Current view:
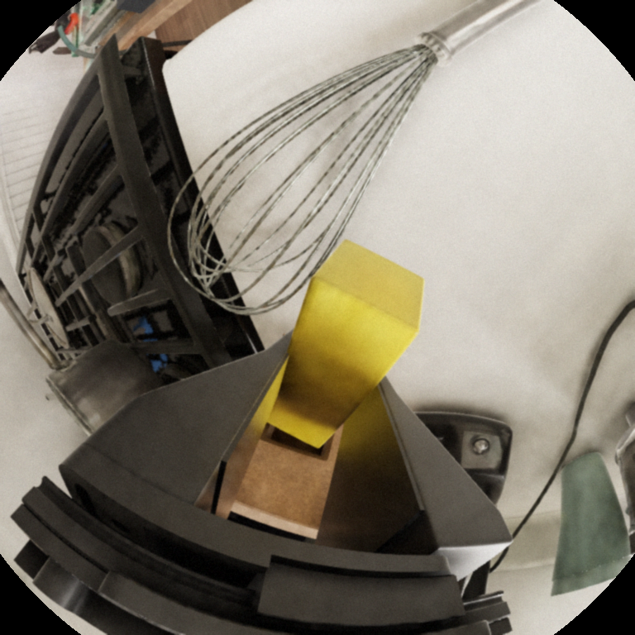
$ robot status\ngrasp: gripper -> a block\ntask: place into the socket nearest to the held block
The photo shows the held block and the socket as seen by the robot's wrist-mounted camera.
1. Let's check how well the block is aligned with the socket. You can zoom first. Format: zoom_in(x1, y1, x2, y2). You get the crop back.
zoom_in(120, 170, 470, 520)
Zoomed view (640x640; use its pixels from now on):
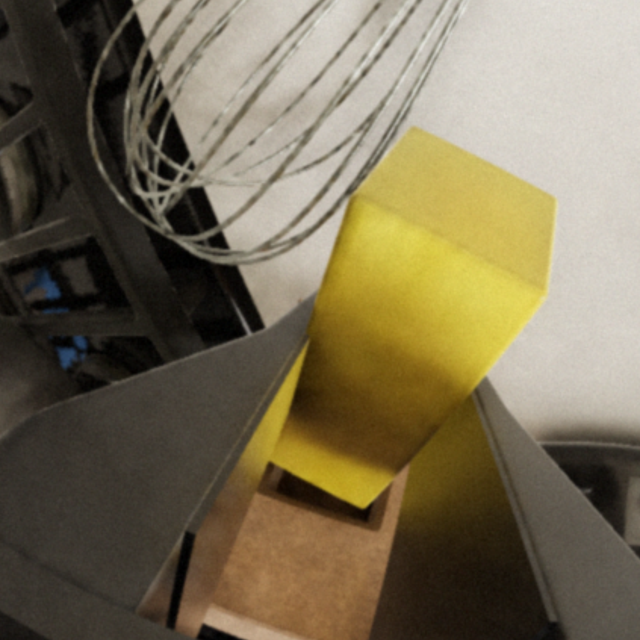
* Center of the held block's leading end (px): [335, 444]
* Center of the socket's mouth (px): [333, 464]
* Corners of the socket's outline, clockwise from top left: [299, 409], [395, 440], [373, 524], [264, 488]
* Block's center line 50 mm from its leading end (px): [399, 331]
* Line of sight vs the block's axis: 28.1°
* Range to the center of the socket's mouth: 15.1 cm
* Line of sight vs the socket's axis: 31.6°
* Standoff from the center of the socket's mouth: 18.7 mm
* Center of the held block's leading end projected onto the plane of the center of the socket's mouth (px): [325, 478]
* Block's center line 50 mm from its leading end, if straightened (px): [372, 301]
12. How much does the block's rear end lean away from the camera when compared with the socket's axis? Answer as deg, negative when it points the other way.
-6.4
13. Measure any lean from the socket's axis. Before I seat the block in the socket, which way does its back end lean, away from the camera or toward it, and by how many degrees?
Toward the camera, by 6.4 degrees.
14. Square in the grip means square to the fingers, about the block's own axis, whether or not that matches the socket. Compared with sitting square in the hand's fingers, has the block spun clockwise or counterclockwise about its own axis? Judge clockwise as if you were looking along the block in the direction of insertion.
Clockwise
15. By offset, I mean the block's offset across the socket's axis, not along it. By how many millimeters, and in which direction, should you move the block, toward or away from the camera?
5.6 mm away from the camera
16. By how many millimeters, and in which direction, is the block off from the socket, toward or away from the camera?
5.6 mm toward the camera
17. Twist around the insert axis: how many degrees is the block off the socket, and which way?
6.5°, clockwise
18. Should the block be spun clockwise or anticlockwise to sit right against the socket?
anticlockwise
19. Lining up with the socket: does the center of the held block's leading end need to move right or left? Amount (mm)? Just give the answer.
Right, 1.1 mm
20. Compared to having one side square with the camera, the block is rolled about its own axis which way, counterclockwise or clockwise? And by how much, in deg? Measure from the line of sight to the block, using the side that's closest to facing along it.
Counterclockwise, 2.7°
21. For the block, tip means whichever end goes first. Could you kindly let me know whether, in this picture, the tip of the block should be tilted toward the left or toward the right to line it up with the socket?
The tip should be tilted toward the right.
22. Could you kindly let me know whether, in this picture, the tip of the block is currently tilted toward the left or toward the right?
The tip is tilted toward the left.
